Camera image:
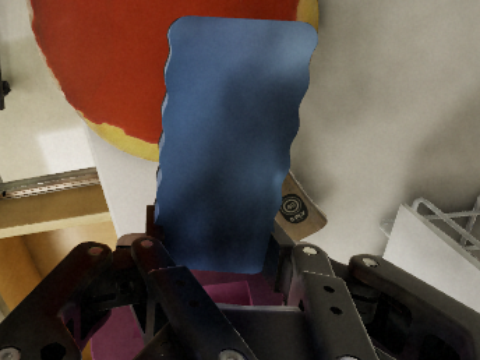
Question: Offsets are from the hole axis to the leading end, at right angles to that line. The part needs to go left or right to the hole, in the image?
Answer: Left

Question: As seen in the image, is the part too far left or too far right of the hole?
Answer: Too far right

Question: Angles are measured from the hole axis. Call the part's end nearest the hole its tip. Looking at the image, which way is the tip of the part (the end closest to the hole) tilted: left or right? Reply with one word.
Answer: left

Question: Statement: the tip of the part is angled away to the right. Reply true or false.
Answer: false

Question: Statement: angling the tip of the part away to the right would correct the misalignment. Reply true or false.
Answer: true

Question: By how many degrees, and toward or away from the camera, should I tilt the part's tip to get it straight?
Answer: 5 degrees, away from the camera.

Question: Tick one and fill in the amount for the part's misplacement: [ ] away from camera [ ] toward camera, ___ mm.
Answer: Away from camera, 14.4 mm

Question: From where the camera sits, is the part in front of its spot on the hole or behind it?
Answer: behind
